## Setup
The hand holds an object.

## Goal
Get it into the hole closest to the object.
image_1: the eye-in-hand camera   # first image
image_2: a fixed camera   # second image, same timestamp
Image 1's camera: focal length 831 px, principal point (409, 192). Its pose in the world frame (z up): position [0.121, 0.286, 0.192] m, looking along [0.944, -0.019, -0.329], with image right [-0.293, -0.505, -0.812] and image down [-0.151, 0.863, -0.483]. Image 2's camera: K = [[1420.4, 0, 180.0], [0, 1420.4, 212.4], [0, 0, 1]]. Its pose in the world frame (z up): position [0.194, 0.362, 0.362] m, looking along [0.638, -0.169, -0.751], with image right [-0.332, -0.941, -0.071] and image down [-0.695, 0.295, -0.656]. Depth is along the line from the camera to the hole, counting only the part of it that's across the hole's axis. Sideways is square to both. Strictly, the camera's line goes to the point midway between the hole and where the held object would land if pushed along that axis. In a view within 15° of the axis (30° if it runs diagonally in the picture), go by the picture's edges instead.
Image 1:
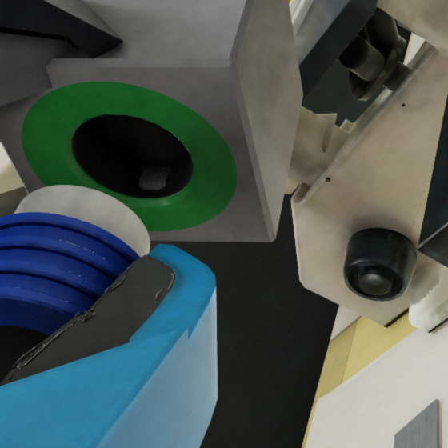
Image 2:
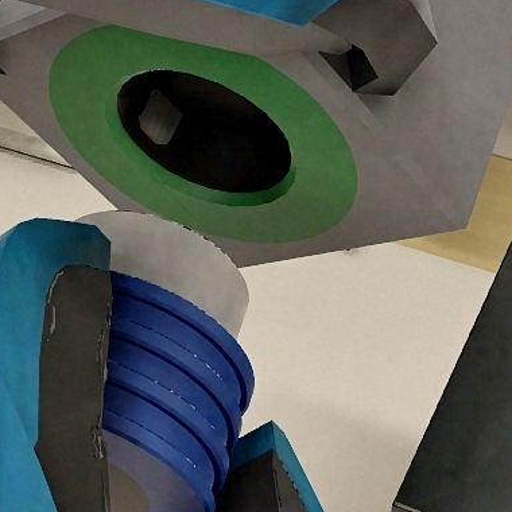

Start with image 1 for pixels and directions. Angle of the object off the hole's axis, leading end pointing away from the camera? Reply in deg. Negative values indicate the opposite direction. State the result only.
5
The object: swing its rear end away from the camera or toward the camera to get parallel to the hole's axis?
away
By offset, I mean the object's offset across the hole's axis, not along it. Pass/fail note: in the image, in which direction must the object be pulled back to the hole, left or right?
Right
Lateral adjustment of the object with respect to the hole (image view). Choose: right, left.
Right
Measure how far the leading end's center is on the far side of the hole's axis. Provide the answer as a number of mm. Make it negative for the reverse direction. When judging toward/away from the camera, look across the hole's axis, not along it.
-5.5
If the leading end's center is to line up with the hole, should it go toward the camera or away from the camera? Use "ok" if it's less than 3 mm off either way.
away
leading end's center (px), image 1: (84, 231)
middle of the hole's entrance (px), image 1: (130, 162)
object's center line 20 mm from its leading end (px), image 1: (56, 293)
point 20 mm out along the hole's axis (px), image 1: (111, 217)
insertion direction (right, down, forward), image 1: [0.03, -0.73, 0.68]
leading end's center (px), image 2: (154, 270)
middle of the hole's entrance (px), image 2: (199, 139)
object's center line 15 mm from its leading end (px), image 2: (124, 346)
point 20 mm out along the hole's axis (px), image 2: (156, 229)
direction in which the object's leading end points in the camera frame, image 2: [0.30, -0.77, 0.57]
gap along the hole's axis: 30.7 mm
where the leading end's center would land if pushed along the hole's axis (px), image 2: (221, 126)
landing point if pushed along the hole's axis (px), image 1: (118, 144)
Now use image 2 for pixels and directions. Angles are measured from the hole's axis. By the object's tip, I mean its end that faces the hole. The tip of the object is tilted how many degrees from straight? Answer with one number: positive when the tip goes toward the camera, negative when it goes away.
-4°
